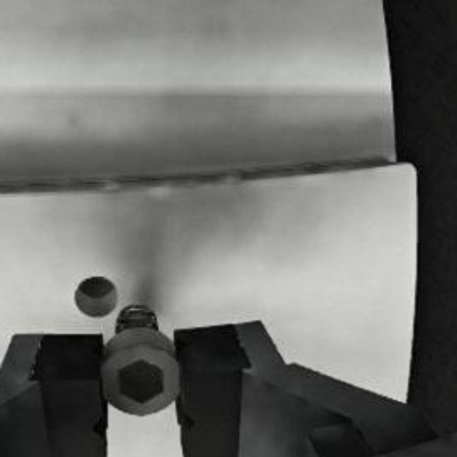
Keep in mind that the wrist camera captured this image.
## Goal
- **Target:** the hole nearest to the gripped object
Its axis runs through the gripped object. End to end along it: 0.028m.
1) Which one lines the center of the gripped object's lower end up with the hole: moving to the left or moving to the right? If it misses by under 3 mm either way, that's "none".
left

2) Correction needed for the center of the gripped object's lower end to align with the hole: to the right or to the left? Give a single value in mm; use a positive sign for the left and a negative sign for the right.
7.2

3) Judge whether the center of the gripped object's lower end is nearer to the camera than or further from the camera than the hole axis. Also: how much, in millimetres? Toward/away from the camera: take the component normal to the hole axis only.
5.2 mm further

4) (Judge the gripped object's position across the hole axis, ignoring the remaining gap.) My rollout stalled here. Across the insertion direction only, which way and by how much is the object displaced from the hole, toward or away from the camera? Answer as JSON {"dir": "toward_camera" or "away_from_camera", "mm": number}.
{"dir": "away_from_camera", "mm": 5.2}

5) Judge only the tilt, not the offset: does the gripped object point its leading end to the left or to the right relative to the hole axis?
right

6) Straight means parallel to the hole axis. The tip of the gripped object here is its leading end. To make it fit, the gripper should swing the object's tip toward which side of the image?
Left
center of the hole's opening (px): (96,297)
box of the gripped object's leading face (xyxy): [115, 302, 157, 341]
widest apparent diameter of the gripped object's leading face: 42 px
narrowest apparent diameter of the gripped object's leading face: 38 px
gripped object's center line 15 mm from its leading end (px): (138,349)
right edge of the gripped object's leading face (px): (157,319)
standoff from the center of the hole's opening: 4.3 mm
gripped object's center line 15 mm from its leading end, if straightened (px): (143,350)
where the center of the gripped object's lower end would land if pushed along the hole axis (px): (134,315)
